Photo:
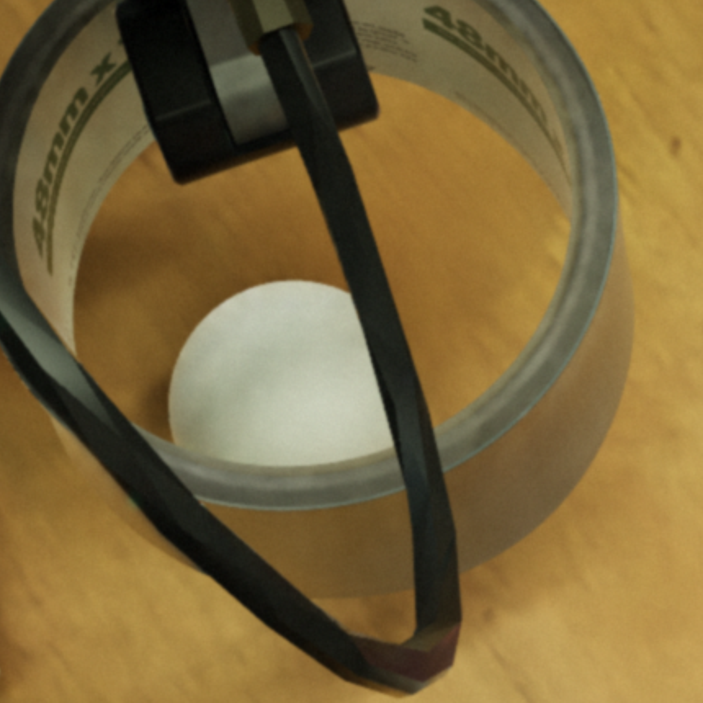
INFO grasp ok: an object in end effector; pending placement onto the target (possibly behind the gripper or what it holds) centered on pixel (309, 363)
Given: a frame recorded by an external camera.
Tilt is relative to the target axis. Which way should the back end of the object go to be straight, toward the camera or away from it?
Away from the camera, by 7°.
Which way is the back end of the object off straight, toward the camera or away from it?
Toward the camera, by 7°.
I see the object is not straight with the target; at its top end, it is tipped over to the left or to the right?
It is tipped to the left.
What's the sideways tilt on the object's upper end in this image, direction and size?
Left, 13°
